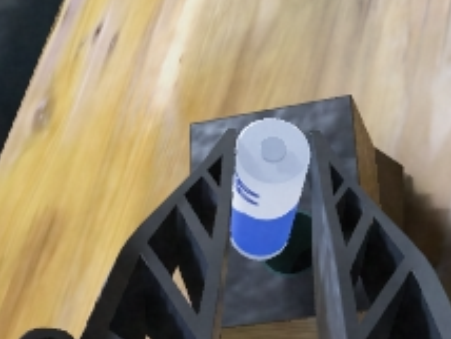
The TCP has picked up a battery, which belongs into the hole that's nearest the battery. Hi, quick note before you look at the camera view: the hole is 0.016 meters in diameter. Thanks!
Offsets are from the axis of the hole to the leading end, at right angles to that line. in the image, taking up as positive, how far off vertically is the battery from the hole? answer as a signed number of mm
+1.1 mm

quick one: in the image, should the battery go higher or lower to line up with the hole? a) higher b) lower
b

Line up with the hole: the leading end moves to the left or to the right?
right

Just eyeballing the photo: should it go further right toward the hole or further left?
It should go further right.

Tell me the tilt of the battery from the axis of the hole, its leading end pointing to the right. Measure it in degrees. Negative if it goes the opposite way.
-20

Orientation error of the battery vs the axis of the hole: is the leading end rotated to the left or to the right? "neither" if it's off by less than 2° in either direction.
left

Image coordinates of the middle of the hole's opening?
[290, 242]

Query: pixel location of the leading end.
[259, 232]

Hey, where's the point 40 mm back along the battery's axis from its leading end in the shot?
[269, 169]

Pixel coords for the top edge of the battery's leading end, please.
[259, 204]

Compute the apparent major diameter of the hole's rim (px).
65 px

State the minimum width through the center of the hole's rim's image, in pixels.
60 px

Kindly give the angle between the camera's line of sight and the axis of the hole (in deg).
23°

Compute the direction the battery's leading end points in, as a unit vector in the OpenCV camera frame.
[-0.08, 0.36, 0.93]

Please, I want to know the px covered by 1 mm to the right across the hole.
3.9

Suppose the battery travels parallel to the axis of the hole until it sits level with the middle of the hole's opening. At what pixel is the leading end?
[266, 240]
